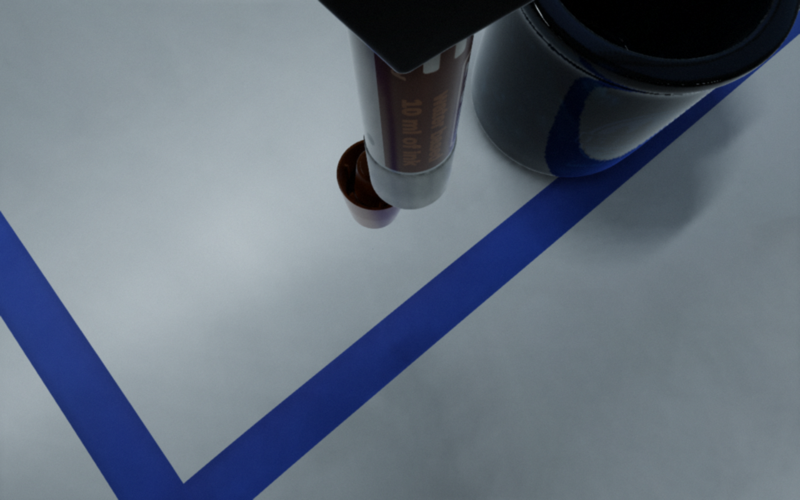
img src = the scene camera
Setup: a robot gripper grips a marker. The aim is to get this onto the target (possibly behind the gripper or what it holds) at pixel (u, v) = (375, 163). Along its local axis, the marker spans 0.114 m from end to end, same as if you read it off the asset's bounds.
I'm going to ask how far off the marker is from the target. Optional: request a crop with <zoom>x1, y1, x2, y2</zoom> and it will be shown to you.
<zoom>320, 80, 490, 250</zoom>
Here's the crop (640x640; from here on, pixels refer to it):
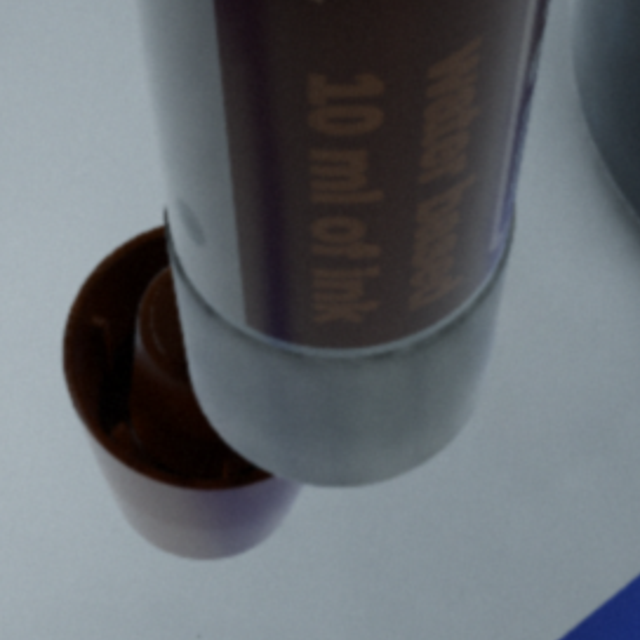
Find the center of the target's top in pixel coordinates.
(209,315)
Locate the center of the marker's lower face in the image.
(338,351)
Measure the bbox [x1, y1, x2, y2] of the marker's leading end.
[188, 219, 489, 490]
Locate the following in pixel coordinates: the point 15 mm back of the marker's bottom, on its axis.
(339,216)
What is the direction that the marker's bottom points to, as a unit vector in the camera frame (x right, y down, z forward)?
[0.02, 0.31, 0.95]
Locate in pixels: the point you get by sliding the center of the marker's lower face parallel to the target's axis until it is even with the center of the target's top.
(334,371)
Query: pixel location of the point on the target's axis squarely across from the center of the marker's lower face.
(210,293)
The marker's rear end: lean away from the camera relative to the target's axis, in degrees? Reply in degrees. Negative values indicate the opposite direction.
4
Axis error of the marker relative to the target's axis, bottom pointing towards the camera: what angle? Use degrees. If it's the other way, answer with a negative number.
4
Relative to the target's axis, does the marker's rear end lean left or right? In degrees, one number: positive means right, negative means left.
-5
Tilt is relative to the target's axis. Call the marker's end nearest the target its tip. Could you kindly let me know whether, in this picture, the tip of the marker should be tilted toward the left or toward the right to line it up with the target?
The tip should be tilted toward the left.
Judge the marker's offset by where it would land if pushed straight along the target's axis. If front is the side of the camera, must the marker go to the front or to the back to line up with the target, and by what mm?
To the back, 3 mm.
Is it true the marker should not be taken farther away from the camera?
No
